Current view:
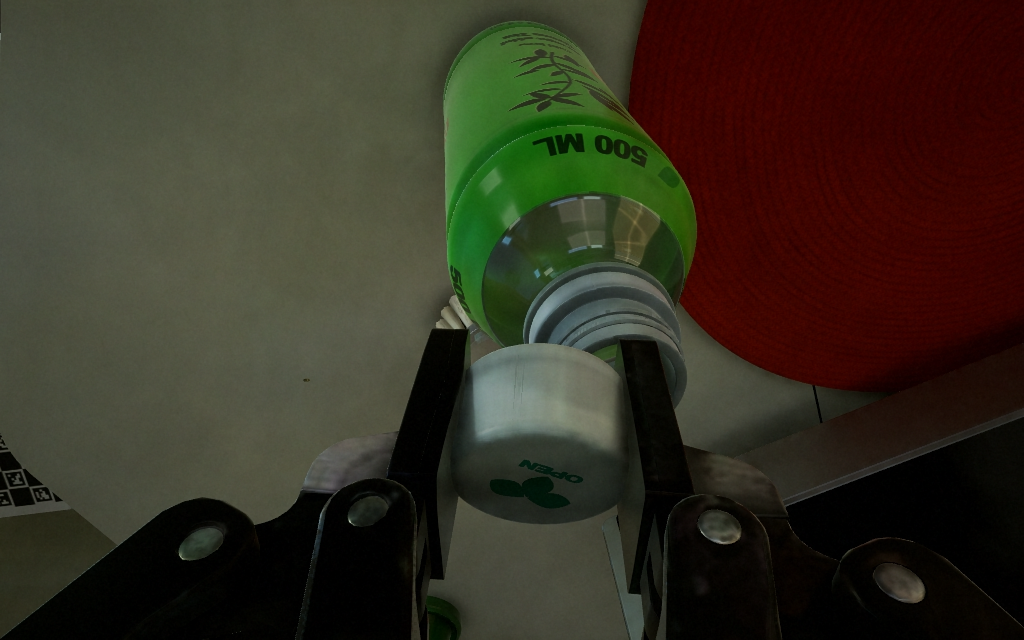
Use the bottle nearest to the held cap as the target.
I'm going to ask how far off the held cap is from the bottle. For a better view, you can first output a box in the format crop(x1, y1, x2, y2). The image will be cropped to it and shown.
crop(260, 160, 740, 640)
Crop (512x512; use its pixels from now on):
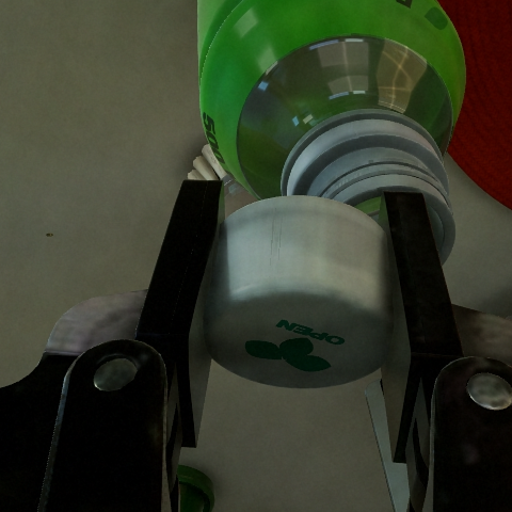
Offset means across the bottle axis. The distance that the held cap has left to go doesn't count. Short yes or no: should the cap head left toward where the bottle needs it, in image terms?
No
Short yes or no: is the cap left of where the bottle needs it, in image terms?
Yes
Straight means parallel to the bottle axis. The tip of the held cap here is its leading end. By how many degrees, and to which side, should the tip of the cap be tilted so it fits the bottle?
11° to the left
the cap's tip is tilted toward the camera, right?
yes
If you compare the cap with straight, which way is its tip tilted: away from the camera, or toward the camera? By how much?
Toward the camera, 11 degrees
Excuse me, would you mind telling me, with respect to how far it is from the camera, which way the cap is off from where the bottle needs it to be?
Too near the camera
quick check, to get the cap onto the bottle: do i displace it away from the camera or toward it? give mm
away from the camera, 8.3 mm
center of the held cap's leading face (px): (300, 251)
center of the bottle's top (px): (385, 244)
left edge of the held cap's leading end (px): (213, 261)
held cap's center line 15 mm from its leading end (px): (298, 332)
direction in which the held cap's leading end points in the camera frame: [0.05, -0.72, 0.69]
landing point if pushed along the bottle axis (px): (296, 230)
